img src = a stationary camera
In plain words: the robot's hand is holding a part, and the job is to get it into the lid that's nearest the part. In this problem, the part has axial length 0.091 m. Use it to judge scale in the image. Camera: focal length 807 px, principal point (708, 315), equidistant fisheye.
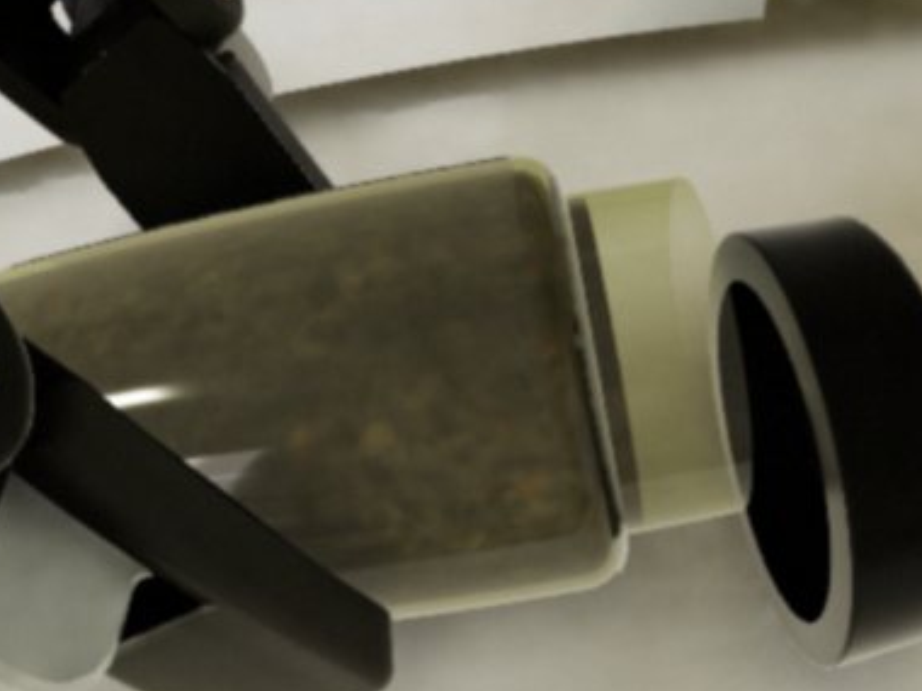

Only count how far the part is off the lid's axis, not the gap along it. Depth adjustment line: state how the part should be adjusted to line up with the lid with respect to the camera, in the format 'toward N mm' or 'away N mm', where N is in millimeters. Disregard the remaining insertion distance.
toward 2.4 mm

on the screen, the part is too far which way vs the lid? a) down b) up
b

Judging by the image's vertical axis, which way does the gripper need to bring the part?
Down
